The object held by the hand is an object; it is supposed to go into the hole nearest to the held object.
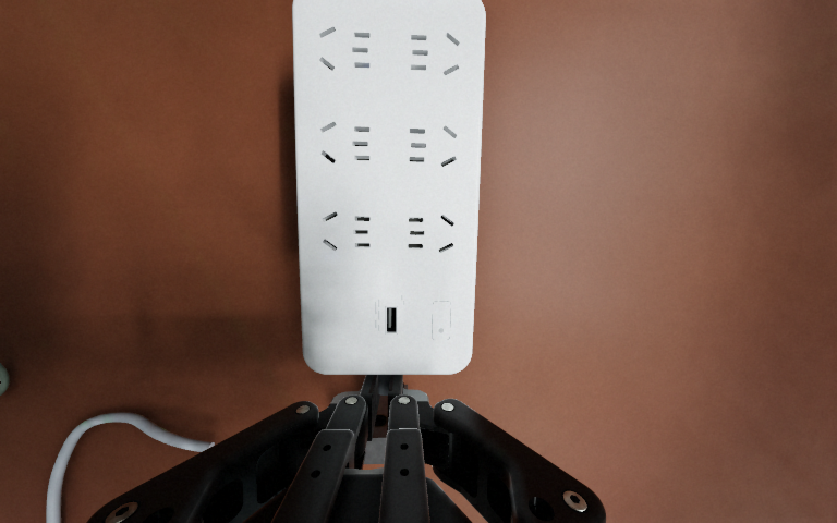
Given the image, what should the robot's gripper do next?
Move the object 4 mm to the left and 5 mm further from the camera. Then push it straight in.
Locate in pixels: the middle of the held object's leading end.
(385, 391)
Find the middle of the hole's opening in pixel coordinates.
(377, 420)
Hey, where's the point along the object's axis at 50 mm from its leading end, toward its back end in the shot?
(386, 307)
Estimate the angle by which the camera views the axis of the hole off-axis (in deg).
52°
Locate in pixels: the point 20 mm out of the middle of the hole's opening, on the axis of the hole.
(378, 389)
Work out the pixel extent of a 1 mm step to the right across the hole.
1.7
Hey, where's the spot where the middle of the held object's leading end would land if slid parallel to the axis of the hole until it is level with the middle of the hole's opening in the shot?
(384, 425)
